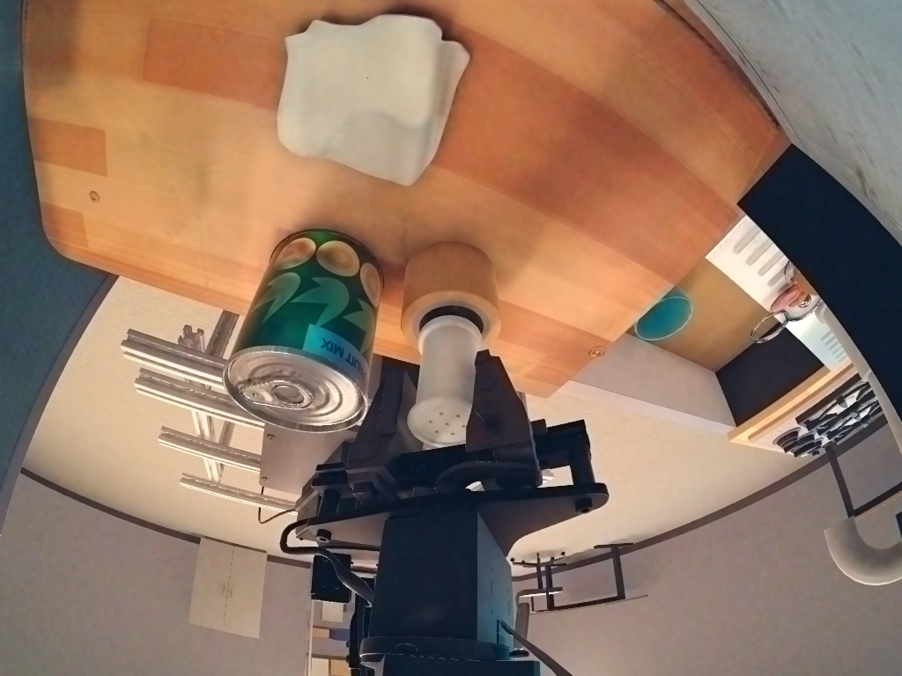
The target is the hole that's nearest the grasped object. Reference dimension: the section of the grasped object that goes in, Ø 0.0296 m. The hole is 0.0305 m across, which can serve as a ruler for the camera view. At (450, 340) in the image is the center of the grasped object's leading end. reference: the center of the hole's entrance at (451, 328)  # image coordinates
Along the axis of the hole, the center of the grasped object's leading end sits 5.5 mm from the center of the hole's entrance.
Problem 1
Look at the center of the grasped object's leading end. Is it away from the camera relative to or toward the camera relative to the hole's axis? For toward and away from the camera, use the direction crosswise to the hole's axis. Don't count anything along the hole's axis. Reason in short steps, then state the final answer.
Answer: Leading end at (450, 340), hole at (451, 328)
Gap along the axis ≈ 5.5 mm
Pushed straight in, it lands at (450, 331)
Its miss has a component of 3.2 px away from the camera
Scale that way ≈ 1.39 px/mm
Offset = 3.2 / 1.39 = 2.3 mm
Final answer: away

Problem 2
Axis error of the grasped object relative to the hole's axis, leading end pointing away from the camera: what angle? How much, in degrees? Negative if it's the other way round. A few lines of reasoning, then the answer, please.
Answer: Leading end at (450, 340)
50 mm back along its center line: (447, 423)
If it were straight, that would be at (452, 437)
The difference has a component of 11.8 px toward the camera
At about 1.16 px/mm, that's 11.8 / 1.16 = 10.2 mm
Its tail end leans asin(10.2 / 50) = 12° that way, so its leading end points away from the camera
Final answer: 12
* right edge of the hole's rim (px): (483, 327)
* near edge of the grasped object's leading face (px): (450, 314)
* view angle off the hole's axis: 49 degrees
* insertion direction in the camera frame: [-0.02, -0.77, 0.64]
